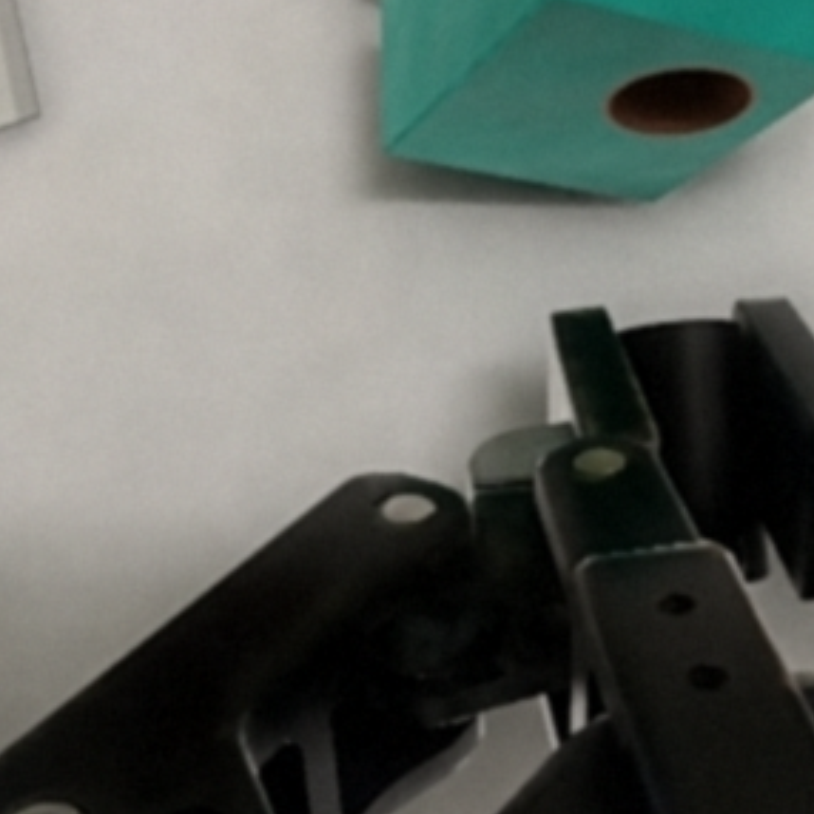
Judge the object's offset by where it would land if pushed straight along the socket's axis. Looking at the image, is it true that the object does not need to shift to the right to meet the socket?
No

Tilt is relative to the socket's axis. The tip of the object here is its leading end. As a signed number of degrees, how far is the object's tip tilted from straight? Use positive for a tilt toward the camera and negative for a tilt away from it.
+11°

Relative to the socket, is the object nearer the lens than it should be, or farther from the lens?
Farther
